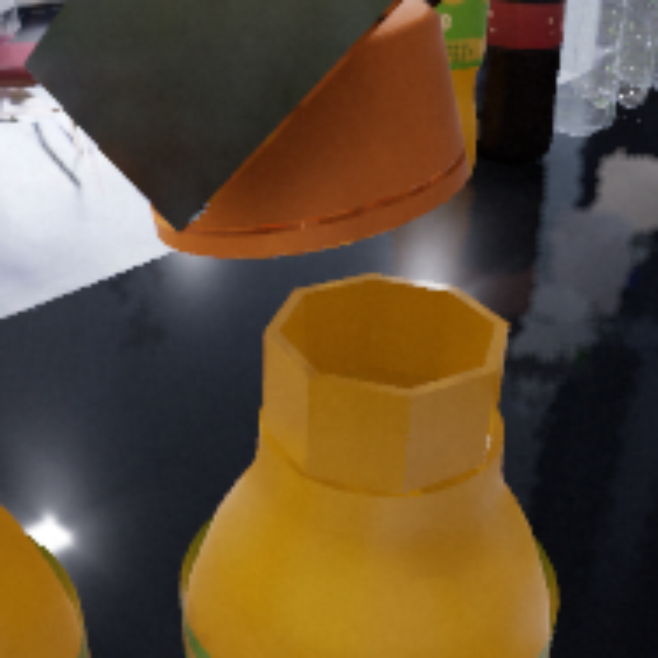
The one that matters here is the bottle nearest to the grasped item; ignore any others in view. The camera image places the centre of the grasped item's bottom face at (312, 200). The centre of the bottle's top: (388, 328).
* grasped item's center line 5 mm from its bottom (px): (302, 154)
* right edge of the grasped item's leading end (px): (469, 172)
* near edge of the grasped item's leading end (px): (297, 258)
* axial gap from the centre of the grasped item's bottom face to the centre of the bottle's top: 15.7 mm
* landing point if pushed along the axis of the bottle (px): (307, 332)
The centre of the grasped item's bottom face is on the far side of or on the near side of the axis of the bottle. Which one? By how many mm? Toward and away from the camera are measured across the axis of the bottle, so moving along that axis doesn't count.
near side, 1.8 mm
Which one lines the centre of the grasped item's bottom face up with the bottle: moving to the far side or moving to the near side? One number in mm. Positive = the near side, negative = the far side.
-1.8
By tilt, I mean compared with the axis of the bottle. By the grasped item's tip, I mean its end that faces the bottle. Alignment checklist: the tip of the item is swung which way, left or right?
right
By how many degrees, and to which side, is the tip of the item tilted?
13.8° to the right
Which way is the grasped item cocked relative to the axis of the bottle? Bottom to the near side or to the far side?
near side
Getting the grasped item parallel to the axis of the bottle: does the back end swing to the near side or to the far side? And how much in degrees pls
near side, 4.9 degrees
